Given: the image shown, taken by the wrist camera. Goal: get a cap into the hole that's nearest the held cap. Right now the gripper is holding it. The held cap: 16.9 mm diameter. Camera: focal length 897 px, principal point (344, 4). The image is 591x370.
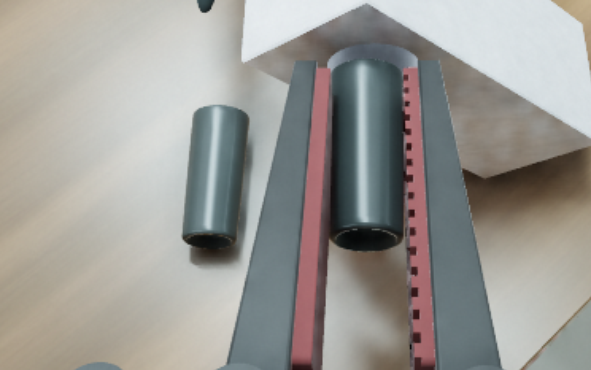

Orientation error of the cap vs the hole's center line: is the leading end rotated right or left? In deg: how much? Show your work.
Leading end at (366, 77)
30 mm back along its center line: (366, 203)
If it were straight, that would be at (368, 206)
The difference has a component of 1.7 px left
At about 4.87 px/mm, that's 1.7 / 4.87 = 0.3 mm
Its rear end leans asin(0.3 / 30) = 1° that way, so its leading end points right
=> 1° right

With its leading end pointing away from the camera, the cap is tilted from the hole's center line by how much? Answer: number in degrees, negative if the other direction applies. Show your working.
Leading end at (366, 77)
30 mm back along its center line: (366, 203)
If it were straight, that would be at (368, 206)
The difference has a component of 2.1 px towards the camera
At about 1.72 px/mm, that's 2.1 / 1.72 = 1.2 mm
Its rear end leans asin(1.2 / 30) = 2° that way, so its leading end points away from the camera
=> 2

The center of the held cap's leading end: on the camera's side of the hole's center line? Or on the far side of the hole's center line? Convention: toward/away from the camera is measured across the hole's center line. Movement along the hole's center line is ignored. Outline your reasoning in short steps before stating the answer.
Leading end at (366, 77), hole at (373, 66)
Gap along the axis ≈ 4.0 mm
Pushed straight in, it lands at (366, 61)
Its miss has a component of 5.1 px towards the camera
Scale that way ≈ 2.13 px/mm
Offset = 5.1 / 2.13 = 2.4 mm
=> Camera's side

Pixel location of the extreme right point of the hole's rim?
(419, 66)

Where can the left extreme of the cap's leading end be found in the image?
(329, 77)

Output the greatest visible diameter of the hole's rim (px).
92

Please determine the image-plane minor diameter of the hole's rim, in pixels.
44

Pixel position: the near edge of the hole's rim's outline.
(373, 43)

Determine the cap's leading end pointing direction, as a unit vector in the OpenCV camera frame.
[0.02, -0.82, 0.58]
